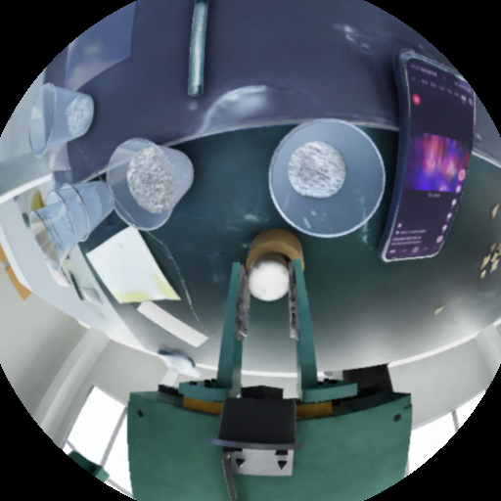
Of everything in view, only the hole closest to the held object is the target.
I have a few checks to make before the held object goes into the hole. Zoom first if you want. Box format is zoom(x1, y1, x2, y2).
zoom(210, 210, 310, 310)
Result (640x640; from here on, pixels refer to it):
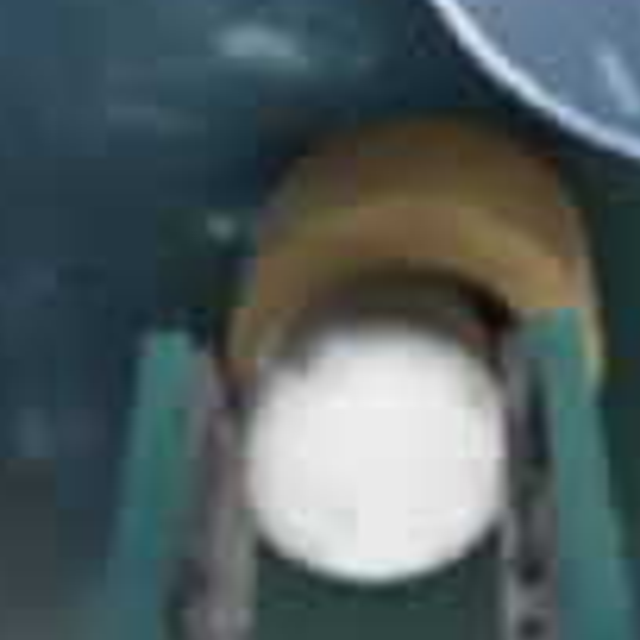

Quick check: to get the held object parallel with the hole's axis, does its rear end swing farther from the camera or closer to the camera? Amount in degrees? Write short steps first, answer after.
If it were straight, the held object would be seen about 36° from end-on
It's seen about 24° from end-on
Its rear end leans 36 - 24 = 12° closer to the camera, so its leading end points farther from the camera
=> 12° farther

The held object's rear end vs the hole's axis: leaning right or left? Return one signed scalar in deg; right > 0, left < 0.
+2
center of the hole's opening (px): (412, 368)
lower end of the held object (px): (377, 376)
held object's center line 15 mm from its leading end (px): (373, 432)
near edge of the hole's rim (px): (425, 265)
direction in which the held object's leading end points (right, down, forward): [0.12, -0.31, 0.94]
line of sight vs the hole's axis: 36°
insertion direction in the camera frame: [0.16, -0.50, 0.85]
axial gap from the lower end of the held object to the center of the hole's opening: 4.5 mm
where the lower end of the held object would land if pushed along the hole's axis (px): (380, 355)
